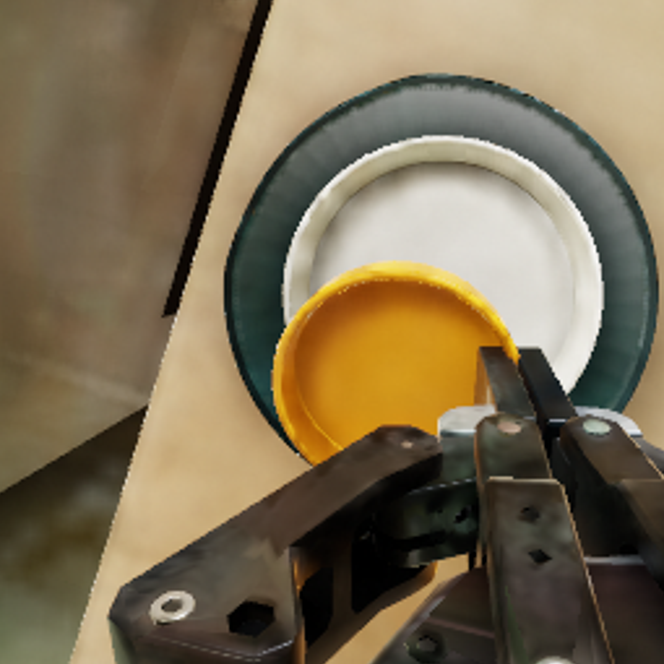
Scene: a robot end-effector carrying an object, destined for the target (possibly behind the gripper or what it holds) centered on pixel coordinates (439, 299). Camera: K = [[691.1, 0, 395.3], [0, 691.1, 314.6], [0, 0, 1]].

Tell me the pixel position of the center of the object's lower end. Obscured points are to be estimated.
[399, 371]

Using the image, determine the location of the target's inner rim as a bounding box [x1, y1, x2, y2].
[290, 146, 591, 444]

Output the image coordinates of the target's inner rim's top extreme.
[440, 144]

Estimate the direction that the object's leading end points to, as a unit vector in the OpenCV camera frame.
[0.08, -0.33, 0.94]

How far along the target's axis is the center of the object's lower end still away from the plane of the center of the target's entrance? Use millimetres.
Hard to tell from nearly end-on: about 18 to 40 mm. A look from the side would help.

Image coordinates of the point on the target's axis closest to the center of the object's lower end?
[441, 312]

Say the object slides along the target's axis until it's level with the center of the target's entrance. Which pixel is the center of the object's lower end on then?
[404, 348]

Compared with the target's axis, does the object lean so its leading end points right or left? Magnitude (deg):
2° right

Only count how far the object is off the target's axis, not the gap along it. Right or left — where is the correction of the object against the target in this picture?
Right

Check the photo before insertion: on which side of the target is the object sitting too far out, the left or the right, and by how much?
The left, 10.2 mm

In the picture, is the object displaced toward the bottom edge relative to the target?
Yes

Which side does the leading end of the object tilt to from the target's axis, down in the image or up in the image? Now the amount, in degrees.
12° up

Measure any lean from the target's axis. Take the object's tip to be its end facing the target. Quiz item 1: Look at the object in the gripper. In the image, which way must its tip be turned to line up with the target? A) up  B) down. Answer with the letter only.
B
